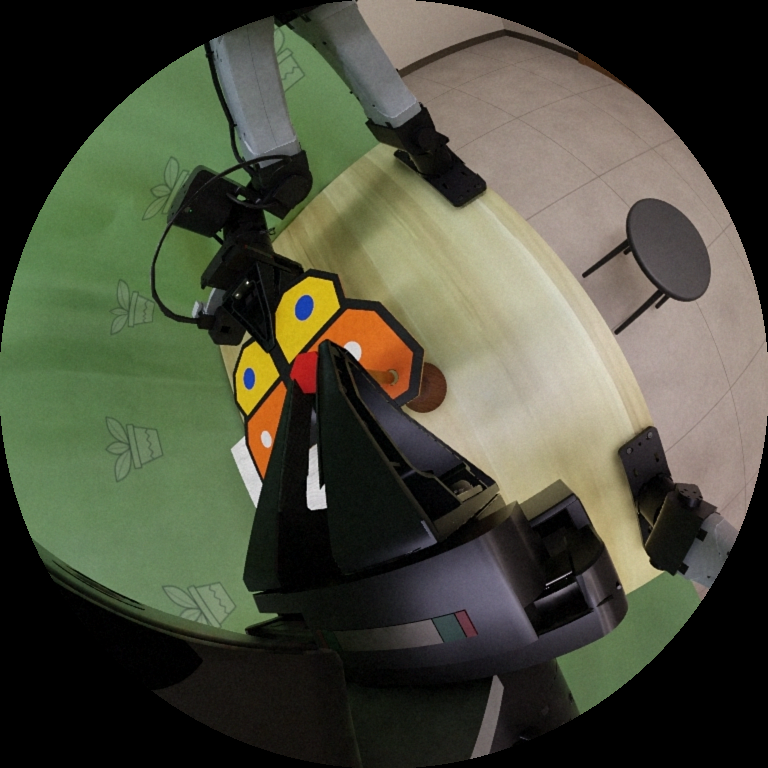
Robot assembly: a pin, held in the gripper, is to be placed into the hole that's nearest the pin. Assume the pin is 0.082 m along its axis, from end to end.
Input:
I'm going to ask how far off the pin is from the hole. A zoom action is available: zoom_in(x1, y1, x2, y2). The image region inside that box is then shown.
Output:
zoom_in(340, 320, 440, 420)
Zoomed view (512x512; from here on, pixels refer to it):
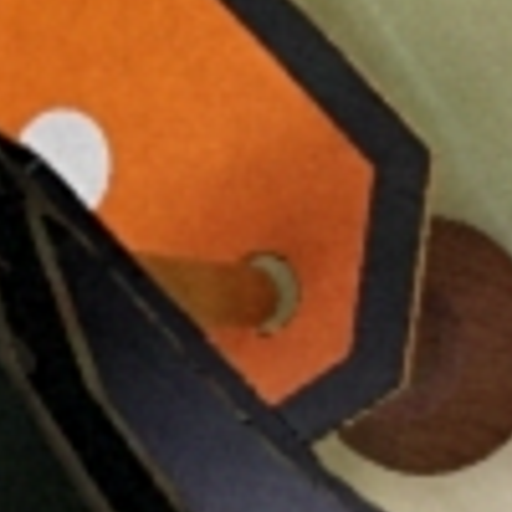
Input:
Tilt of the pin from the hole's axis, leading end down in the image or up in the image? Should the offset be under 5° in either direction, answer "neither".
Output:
neither
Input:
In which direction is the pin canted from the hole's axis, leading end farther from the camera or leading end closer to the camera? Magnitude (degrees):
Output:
farther, 4°
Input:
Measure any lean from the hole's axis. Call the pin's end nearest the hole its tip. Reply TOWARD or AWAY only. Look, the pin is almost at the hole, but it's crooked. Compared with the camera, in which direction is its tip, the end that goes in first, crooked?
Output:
AWAY
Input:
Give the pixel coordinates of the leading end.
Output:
[254, 297]
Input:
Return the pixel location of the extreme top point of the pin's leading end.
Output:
[254, 265]
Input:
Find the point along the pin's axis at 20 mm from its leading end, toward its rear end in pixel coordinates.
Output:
[187, 293]
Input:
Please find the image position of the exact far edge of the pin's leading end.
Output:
[224, 297]
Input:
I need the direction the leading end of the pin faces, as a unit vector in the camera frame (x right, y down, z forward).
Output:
[0.39, 0.00, 0.92]
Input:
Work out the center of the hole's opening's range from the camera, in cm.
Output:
17.0 cm
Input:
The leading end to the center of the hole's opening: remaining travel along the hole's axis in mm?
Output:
0.7 mm
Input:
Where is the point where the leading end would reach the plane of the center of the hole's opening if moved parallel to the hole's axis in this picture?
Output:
[256, 297]
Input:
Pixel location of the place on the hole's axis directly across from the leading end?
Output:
[259, 293]
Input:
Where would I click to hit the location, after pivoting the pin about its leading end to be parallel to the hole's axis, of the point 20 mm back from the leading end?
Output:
[177, 297]
